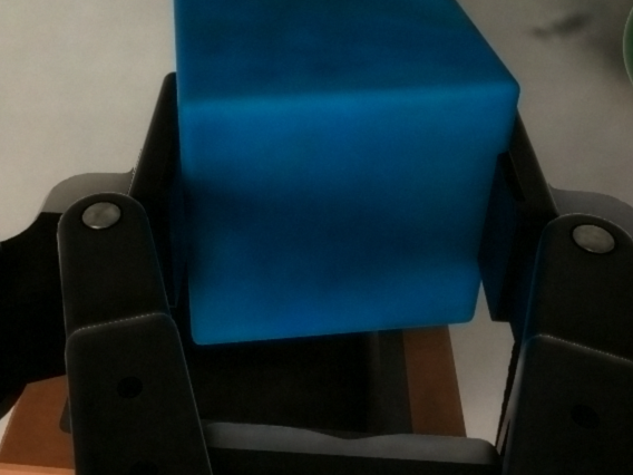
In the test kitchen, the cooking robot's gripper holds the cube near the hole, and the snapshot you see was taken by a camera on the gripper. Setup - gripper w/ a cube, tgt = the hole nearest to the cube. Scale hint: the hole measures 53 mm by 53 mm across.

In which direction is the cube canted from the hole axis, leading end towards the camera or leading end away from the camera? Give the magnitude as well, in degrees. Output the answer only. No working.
Towards, 1 deg

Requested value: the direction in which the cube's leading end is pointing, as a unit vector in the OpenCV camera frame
[0.01, 0.86, 0.51]

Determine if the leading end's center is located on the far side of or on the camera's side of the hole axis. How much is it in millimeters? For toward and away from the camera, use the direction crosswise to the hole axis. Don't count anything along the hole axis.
Far side, 4 mm

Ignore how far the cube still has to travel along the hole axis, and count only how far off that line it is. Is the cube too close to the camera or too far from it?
Too far

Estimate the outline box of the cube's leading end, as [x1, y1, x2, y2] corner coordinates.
[183, 155, 475, 349]

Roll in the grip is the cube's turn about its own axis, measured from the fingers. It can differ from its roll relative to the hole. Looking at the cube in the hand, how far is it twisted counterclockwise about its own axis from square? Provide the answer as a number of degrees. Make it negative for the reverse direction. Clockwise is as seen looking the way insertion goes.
10

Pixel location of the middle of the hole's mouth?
(248, 306)

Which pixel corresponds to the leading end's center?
(311, 238)

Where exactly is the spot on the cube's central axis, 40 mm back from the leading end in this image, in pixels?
(320, 65)

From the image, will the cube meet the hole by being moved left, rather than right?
Yes

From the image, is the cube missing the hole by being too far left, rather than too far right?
No

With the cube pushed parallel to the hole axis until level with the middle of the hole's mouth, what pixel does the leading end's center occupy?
(307, 296)

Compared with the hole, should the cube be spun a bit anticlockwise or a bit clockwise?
clockwise

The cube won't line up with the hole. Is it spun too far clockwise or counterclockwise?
It's spun 10° too far counterclockwise.

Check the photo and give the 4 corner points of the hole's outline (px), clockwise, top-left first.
(146, 212), (370, 227), (385, 434), (90, 409)

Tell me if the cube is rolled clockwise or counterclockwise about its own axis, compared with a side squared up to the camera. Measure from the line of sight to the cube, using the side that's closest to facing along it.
Counterclockwise

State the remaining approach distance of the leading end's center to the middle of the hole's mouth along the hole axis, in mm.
17 mm

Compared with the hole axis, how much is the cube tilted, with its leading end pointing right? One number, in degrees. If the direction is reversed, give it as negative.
1

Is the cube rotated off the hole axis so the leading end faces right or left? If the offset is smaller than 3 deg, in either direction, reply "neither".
neither

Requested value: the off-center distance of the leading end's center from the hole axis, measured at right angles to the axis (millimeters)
13 mm
